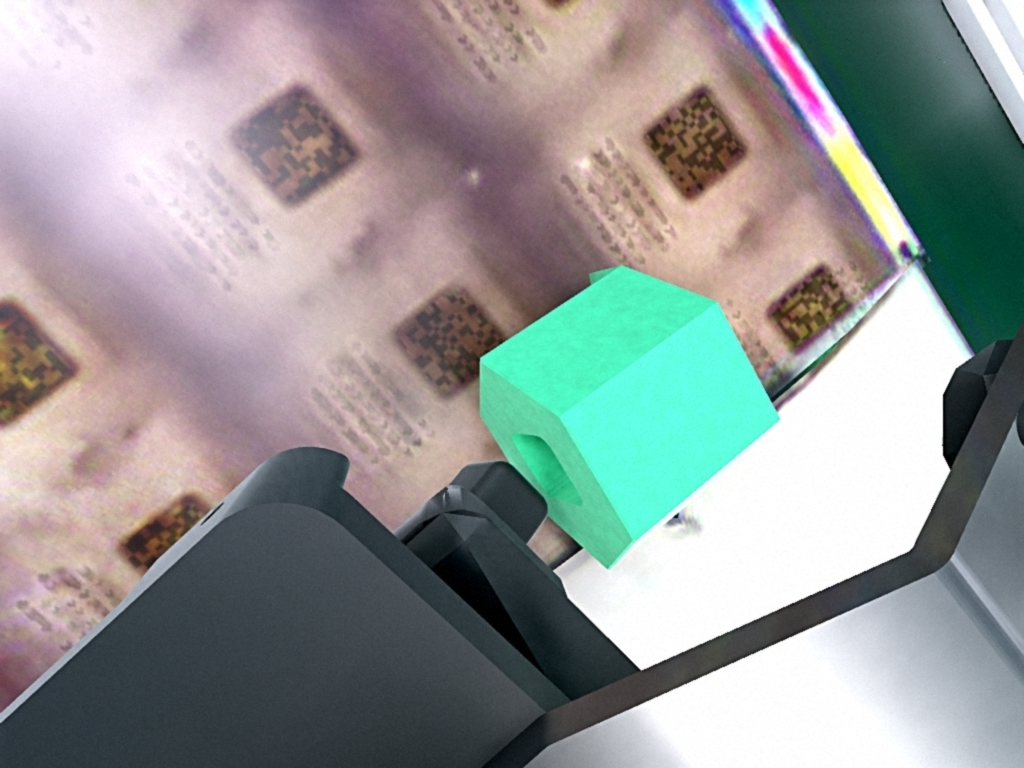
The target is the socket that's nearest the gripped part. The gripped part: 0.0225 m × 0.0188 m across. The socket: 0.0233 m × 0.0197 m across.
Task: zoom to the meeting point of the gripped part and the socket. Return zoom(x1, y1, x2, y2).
zoom(450, 370, 620, 540)
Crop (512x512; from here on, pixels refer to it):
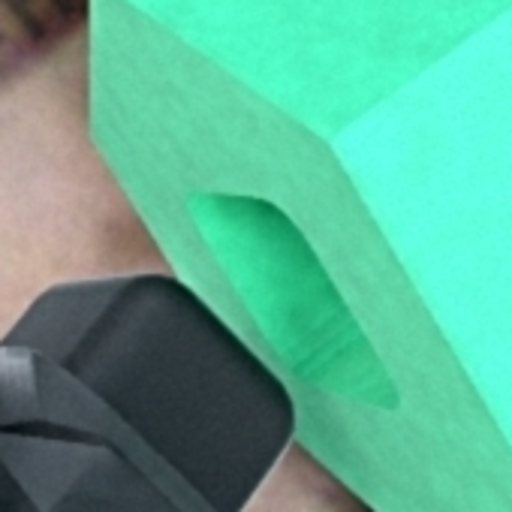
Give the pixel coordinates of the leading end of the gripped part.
(184, 334)
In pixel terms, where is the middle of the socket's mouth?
(287, 297)
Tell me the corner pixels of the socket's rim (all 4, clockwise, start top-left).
(173, 188), (283, 200), (415, 418), (291, 379)
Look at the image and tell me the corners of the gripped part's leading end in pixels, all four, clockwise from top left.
(60, 269), (175, 256), (320, 405), (192, 402)
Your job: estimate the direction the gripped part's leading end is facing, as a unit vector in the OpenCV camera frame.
[0.58, -0.69, 0.44]
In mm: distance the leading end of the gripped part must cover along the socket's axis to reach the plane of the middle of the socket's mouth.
7.3 mm
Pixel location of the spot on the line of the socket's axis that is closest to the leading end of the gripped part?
(215, 351)
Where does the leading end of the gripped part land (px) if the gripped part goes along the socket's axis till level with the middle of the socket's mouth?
(254, 282)
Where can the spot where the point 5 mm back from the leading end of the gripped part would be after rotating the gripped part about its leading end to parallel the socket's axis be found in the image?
(135, 370)
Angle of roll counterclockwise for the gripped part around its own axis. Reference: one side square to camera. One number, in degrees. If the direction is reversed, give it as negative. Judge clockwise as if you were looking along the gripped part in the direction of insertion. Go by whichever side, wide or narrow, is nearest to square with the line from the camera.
-21
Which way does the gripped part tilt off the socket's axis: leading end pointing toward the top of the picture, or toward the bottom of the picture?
up
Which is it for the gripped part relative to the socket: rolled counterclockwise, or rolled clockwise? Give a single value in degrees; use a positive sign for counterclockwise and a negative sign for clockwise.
0
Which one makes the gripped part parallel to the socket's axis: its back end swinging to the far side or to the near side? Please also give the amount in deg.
7° to the far side
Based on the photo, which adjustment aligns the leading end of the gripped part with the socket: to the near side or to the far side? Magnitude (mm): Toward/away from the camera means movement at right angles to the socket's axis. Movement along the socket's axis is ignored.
5.3 mm to the near side
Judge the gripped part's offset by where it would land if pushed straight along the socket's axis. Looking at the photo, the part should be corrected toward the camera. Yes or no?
Yes
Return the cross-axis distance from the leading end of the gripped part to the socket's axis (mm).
5.9
